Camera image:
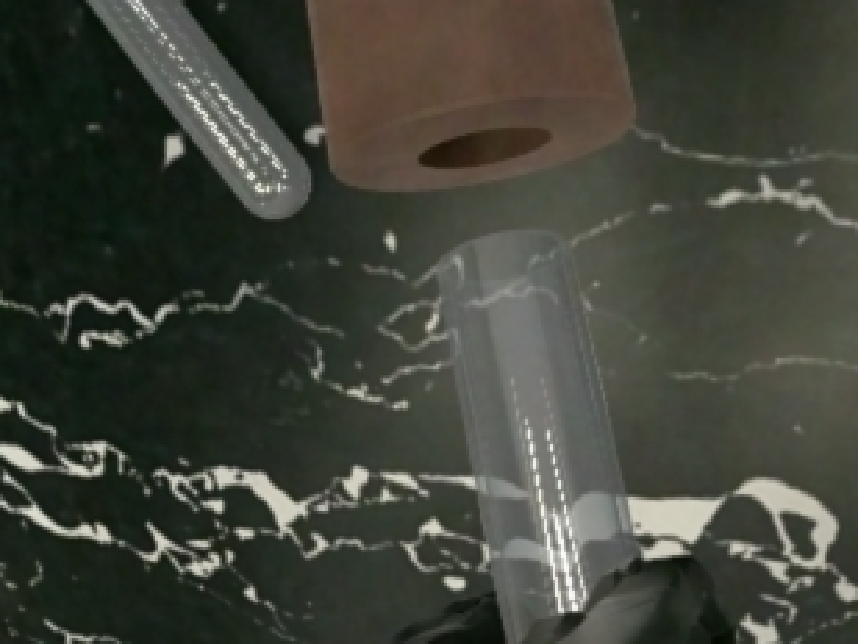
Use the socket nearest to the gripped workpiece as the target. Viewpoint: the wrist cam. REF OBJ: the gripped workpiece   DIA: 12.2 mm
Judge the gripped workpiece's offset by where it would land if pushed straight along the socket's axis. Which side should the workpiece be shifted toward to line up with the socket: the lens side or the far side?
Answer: the far side

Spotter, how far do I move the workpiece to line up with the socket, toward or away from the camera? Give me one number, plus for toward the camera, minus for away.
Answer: -4.5 mm

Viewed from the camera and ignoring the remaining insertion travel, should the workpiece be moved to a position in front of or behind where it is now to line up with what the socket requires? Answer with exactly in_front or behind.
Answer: behind

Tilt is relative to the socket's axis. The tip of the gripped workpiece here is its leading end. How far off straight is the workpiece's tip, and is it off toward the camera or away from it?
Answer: 14°, away from the camera

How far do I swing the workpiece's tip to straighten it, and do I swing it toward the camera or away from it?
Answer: 14°, toward the camera

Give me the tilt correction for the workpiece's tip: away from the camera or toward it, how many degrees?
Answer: Toward the camera, 14°
